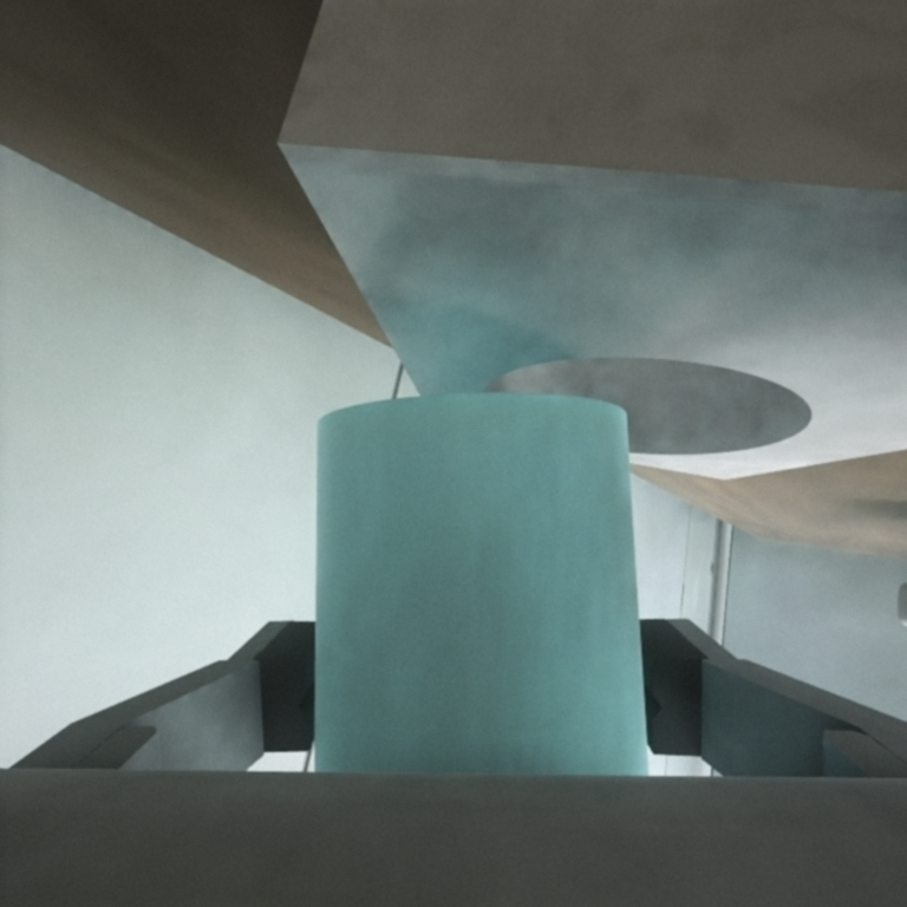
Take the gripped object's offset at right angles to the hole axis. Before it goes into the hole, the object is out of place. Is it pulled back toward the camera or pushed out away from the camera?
Pulled back
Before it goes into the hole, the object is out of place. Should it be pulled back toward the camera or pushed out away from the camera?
Pushed out
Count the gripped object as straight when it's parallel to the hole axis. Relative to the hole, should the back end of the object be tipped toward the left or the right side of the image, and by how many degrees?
Toward the left side, 12 degrees
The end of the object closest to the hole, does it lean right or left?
It leans left.
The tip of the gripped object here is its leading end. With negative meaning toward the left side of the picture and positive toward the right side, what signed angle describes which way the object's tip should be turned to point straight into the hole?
+12°
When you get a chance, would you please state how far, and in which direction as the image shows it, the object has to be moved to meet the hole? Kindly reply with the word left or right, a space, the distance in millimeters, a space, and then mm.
right 32.3 mm
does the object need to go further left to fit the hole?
no
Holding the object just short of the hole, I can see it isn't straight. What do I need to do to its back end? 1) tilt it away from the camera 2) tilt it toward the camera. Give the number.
2
